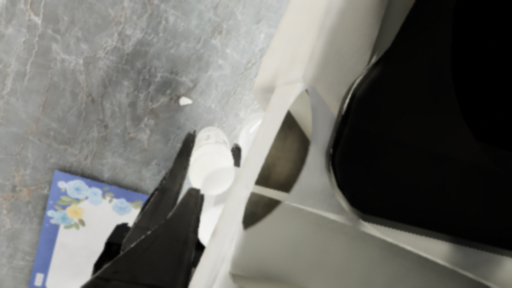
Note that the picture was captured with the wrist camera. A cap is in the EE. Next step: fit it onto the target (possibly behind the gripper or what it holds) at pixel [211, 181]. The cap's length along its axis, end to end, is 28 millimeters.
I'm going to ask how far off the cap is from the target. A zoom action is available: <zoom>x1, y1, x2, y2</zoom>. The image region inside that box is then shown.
<zoom>170, 120, 270, 220</zoom>
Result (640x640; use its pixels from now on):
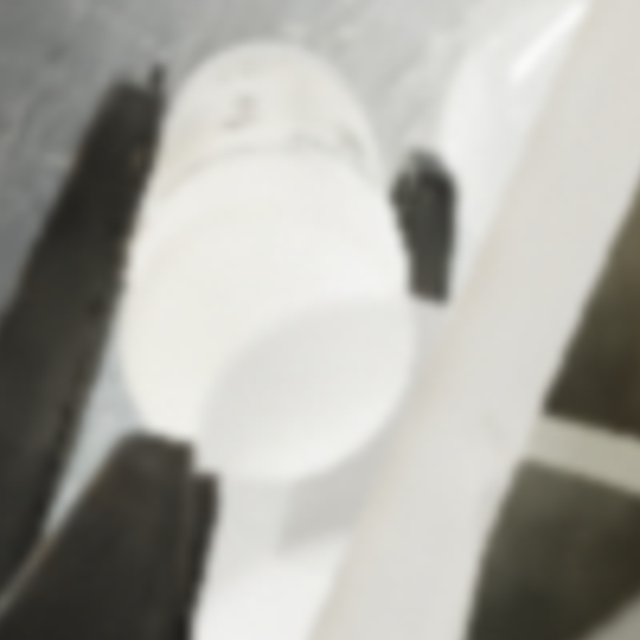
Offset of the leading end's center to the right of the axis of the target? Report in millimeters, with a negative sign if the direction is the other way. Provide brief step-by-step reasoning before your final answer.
Leading end at (372, 446), target at (266, 392)
Gap along the axis ≈ 11.9 mm
Pushed straight on, it lands at (371, 370)
Its miss has a component of 104.1 px to the right
Scale that way ≈ 12.84 px/mm
Offset = 104.1 / 12.84 = 8.1 mm
So: 8.1
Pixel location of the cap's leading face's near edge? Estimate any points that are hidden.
(380, 292)
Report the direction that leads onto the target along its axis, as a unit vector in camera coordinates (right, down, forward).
[-0.09, -0.36, 0.93]
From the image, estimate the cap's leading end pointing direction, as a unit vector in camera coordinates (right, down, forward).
[-0.09, -0.42, 0.90]
